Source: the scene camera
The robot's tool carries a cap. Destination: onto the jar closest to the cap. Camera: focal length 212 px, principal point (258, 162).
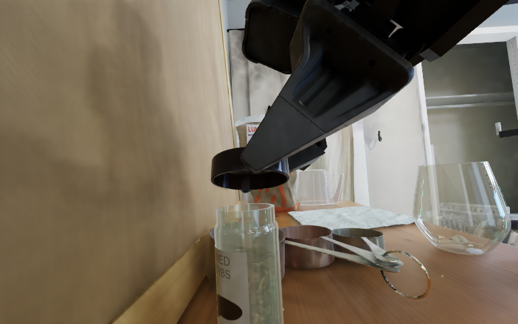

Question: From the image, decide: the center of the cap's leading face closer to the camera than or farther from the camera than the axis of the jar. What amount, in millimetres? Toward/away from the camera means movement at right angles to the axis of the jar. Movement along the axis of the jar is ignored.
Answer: Can't tell exactly from this view: probably between 34.0 mm closer and 13.0 mm closer. I'd look again from closer, or from another side.
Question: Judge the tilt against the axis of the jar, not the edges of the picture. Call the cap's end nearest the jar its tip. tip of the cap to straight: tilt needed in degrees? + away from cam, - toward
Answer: +16°
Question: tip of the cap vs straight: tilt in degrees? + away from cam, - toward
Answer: -16°
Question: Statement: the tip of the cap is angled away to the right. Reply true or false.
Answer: false
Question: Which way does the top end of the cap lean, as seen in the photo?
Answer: Right
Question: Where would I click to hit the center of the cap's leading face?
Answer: (250, 181)
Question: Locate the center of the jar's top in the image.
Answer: (245, 206)
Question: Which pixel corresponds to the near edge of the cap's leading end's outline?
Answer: (251, 169)
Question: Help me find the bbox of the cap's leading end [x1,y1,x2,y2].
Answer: [210, 169, 289, 190]
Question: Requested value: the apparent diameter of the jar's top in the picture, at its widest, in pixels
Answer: 58
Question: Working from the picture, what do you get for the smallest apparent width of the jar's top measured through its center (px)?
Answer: 8
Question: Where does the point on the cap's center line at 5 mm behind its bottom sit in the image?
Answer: (250, 172)
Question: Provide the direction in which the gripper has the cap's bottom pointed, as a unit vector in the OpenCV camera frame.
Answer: [0.04, 0.94, -0.35]
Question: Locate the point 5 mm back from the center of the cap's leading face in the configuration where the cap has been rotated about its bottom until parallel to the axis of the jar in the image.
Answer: (250, 172)
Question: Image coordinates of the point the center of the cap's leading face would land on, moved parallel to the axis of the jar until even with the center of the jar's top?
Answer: (252, 211)
